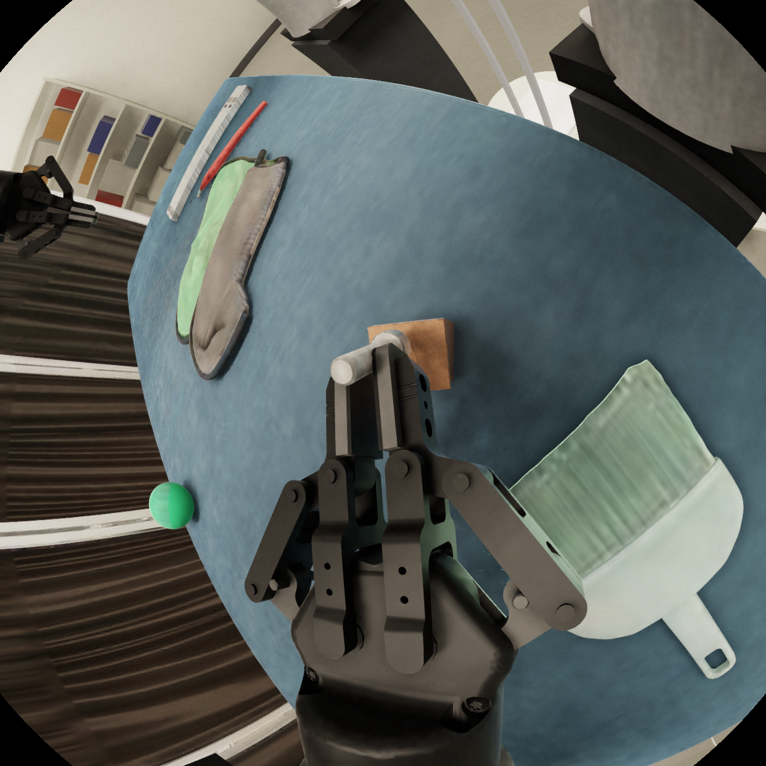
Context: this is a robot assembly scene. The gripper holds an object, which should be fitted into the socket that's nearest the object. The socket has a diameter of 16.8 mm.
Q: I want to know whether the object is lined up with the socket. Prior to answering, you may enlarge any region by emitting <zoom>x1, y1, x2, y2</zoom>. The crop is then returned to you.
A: <zoom>340, 280, 450, 390</zoom>
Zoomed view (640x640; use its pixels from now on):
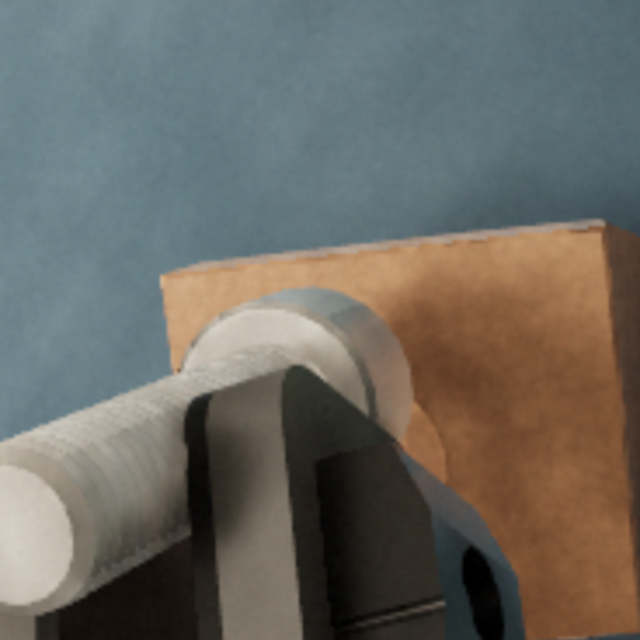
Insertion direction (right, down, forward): [0.16, -0.22, 0.96]
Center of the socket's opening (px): [346, 474]
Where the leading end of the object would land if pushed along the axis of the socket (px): [339, 367]
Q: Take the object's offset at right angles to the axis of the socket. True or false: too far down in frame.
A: False
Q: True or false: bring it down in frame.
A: True
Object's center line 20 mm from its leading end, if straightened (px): [281, 422]
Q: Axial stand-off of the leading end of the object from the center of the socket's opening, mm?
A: Can't tell exactly when looking along the axis: roughly 11 to 29 mm. A look from the side would help.
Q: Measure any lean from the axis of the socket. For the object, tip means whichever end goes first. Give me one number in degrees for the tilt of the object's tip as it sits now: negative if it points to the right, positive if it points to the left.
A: -12.8°
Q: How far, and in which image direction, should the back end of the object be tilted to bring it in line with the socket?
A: 12.8° to the right
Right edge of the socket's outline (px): [447, 477]
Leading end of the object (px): [318, 387]
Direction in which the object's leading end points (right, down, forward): [0.37, -0.26, 0.89]
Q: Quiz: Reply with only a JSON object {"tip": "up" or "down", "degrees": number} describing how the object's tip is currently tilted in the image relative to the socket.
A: {"tip": "up", "degrees": 2.9}
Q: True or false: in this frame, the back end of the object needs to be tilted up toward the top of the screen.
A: True
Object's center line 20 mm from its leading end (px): [217, 435]
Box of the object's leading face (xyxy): [222, 284, 417, 488]
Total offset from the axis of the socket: 9.1 mm
